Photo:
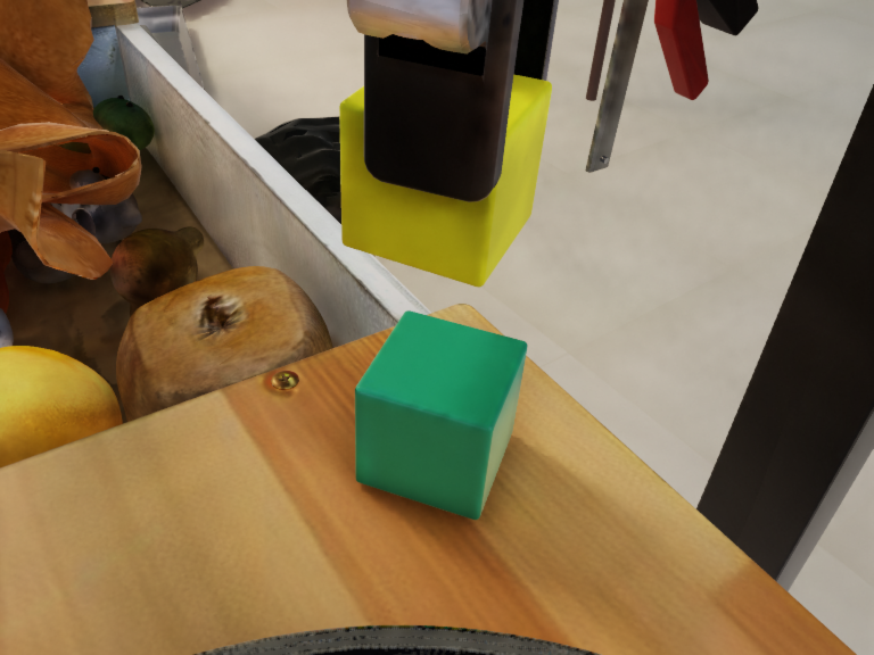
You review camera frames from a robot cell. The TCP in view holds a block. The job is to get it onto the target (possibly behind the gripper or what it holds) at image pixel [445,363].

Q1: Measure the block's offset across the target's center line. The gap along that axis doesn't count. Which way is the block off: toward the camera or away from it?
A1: Away from the camera, 10.5 mm.

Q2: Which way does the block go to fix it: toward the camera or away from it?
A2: Toward the camera, 10.5 mm.

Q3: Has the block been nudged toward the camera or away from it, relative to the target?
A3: Away from it

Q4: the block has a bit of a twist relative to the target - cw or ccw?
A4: cw

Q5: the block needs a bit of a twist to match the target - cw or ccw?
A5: ccw

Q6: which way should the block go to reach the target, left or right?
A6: right

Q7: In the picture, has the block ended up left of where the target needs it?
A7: Yes

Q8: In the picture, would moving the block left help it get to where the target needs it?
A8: No

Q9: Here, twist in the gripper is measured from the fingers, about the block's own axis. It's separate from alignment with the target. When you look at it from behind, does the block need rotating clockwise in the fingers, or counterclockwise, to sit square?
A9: counterclockwise

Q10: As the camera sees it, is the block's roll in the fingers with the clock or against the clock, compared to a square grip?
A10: with the clock

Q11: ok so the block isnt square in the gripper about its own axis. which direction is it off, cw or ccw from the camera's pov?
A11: cw
